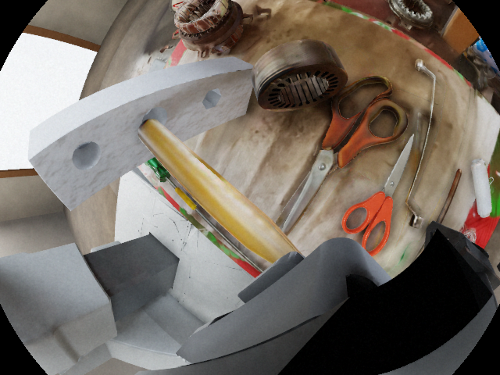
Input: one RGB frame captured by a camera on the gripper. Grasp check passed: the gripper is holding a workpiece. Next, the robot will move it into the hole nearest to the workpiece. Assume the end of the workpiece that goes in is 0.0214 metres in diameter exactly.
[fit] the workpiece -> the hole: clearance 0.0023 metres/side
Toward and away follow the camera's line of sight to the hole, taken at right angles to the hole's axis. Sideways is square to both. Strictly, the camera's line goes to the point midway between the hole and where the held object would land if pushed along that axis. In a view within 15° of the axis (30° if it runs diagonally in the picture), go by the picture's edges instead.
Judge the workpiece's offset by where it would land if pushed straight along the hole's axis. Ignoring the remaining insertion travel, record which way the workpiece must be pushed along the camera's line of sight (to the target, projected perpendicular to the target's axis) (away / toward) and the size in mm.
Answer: Away, 5.8 mm
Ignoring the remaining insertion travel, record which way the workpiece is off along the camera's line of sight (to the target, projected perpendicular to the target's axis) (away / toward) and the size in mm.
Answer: Toward, 5.8 mm
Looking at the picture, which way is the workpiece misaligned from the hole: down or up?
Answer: Down
